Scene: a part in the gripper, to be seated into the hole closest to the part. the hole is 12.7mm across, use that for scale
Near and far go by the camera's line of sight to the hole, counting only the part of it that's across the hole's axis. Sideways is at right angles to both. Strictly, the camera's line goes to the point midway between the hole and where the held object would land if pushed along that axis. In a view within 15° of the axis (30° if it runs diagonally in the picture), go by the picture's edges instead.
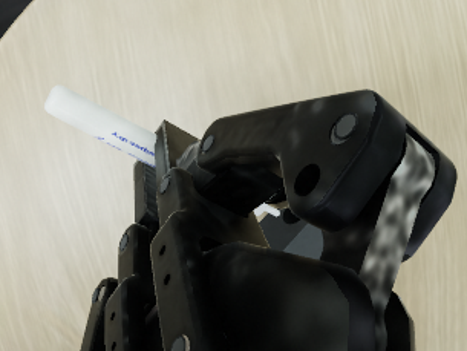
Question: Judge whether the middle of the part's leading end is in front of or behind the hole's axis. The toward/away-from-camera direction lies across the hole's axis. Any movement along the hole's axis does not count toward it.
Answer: In front
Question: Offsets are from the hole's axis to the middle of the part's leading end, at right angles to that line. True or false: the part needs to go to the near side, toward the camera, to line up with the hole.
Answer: False
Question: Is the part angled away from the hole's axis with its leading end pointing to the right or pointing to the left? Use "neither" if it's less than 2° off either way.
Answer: Right
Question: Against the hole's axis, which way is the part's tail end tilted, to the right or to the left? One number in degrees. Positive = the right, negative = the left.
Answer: -16
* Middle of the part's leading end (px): [278, 214]
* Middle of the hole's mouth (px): [294, 212]
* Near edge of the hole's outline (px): [300, 219]
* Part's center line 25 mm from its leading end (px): [232, 190]
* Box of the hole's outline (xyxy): [282, 201, 305, 224]
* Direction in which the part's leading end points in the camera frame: [0.72, 0.39, 0.58]
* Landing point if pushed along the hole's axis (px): [302, 238]
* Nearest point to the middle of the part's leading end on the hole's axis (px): [271, 188]
